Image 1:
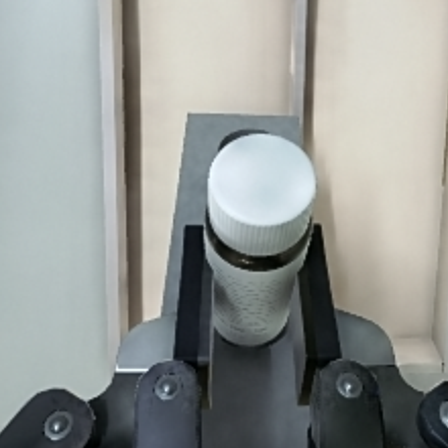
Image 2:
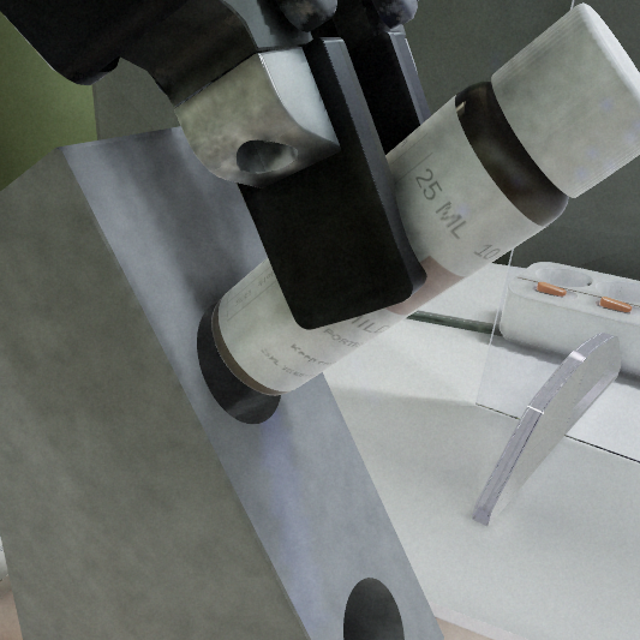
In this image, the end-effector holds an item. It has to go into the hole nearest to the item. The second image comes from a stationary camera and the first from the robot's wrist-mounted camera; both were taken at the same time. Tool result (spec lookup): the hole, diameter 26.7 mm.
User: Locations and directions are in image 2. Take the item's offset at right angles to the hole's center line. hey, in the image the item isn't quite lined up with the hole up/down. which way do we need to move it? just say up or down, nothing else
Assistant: down
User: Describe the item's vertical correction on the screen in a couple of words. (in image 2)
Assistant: Move it down
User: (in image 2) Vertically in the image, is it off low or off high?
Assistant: High
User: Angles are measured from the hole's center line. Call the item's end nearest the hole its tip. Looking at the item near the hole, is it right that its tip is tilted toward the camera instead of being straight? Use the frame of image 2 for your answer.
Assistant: No
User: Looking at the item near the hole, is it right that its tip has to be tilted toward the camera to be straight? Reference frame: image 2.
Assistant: Yes
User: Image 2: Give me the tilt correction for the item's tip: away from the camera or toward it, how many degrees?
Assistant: Toward the camera, 2°
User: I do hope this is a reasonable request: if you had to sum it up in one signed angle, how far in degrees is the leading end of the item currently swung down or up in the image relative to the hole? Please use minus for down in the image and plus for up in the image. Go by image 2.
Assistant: -13°
